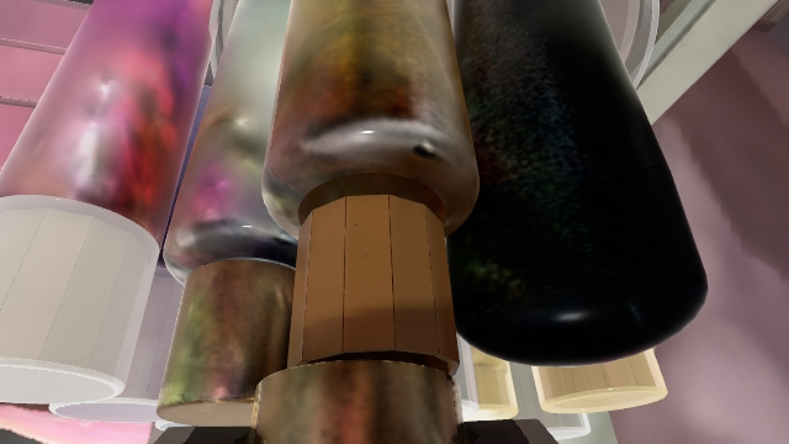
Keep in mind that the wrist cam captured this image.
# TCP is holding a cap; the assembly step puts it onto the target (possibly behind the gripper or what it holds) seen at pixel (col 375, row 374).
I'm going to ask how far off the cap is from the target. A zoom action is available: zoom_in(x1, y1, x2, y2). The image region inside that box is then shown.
zoom_in(210, 44, 610, 444)
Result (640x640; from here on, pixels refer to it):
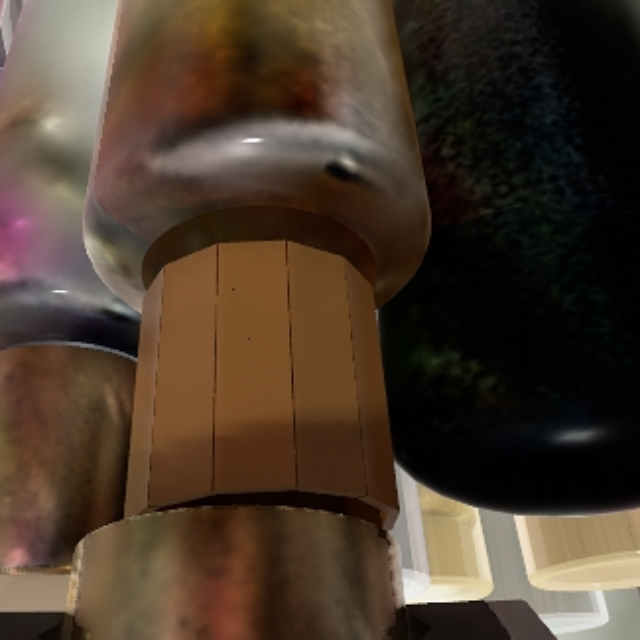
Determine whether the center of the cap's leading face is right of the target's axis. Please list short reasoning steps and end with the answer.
Leading end at (239, 555), target at (264, 528)
Gap along the axis ≈ 2.7 mm
Pushed straight on, it lands at (239, 533)
Its miss has a component of 24.8 px left
Scale that way ≈ 7.92 px/mm
Offset = 24.8 / 7.92 = 3.1 mm
=> No
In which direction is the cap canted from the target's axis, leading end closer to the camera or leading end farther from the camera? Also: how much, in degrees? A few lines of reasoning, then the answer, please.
If it were straight, the cap would be seen about 79° from end-on
It's seen about 76° from end-on
Its tail end leans 79 - 76 = 3° closer to the camera, so its leading end points farther from the camera
=> 3° farther
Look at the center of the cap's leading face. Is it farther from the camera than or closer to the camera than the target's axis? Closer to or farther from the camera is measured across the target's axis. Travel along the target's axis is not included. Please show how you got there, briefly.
Leading end at (239, 555), target at (264, 528)
Gap along the axis ≈ 2.7 mm
Pushed straight on, it lands at (239, 533)
Its miss has a component of 4.0 px farther from the camera
Scale that way ≈ 1.93 px/mm
Offset = 4.0 / 1.93 = 2.1 mm
=> Farther
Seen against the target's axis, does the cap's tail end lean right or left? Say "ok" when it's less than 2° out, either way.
ok
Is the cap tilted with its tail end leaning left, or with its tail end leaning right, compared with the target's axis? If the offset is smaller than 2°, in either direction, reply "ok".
ok
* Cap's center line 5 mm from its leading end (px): (239, 598)
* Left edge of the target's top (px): (125, 534)
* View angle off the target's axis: 77°
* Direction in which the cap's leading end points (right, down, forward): [-0.03, -0.81, 0.58]
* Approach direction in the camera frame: [-0.05, -0.84, 0.54]
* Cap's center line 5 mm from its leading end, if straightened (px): (240, 599)
